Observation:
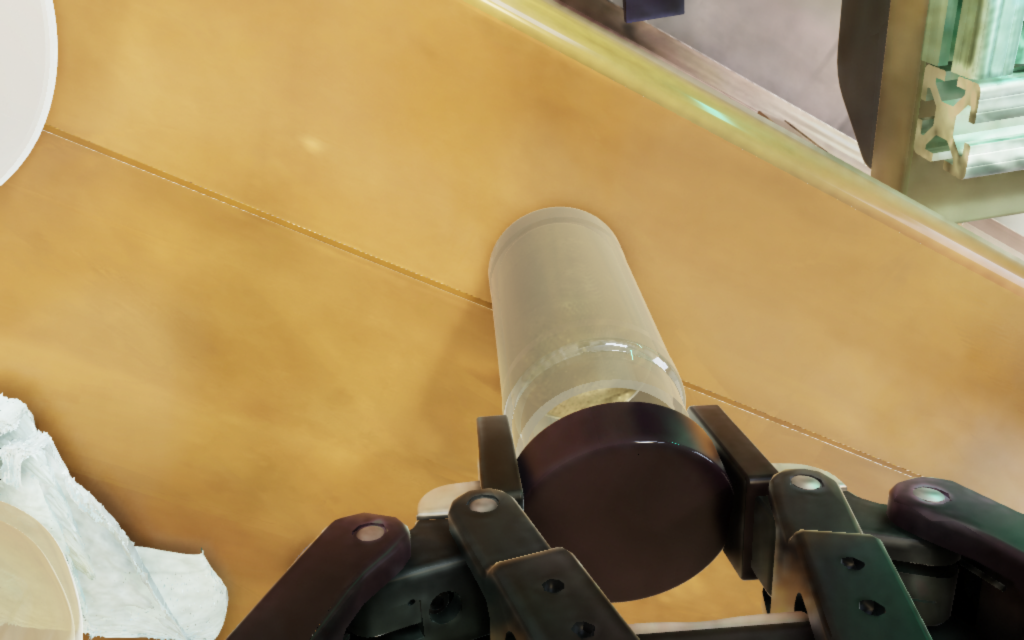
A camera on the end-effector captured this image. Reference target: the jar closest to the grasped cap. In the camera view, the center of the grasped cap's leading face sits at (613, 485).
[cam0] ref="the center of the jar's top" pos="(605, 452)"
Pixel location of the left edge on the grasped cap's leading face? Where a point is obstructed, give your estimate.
(510, 511)
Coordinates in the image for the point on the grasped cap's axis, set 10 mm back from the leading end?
(623, 521)
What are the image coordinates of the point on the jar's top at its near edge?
(586, 382)
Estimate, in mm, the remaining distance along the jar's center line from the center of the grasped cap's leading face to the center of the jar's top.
7.3 mm
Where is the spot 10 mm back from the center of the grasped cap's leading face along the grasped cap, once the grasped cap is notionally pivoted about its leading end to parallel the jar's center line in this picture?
(623, 522)
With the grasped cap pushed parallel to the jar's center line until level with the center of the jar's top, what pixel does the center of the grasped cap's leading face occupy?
(606, 461)
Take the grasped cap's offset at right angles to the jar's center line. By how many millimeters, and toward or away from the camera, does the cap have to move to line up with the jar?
2.7 mm toward the camera.
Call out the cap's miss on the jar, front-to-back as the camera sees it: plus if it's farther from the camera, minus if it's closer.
+2.7 mm
